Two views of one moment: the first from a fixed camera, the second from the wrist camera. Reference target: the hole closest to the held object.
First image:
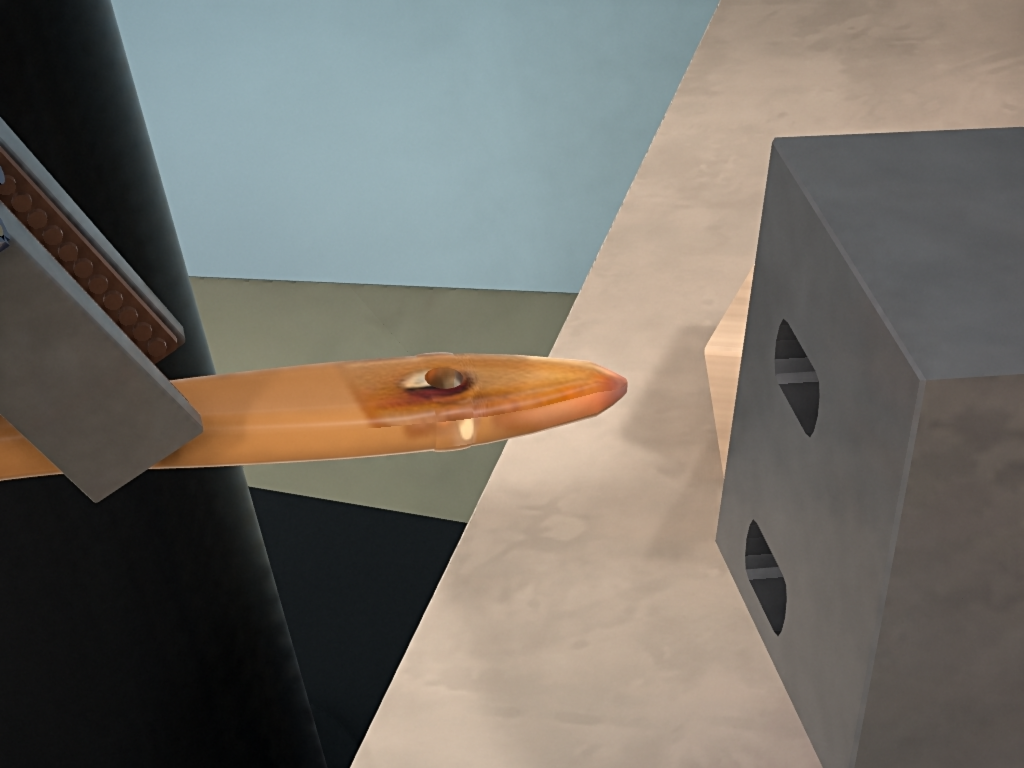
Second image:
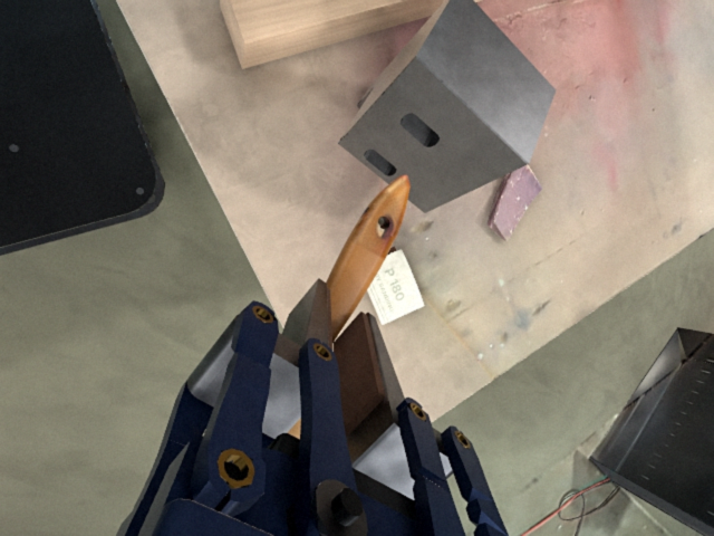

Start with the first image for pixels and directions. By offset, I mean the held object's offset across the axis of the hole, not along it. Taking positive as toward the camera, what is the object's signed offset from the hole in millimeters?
+5.1 mm
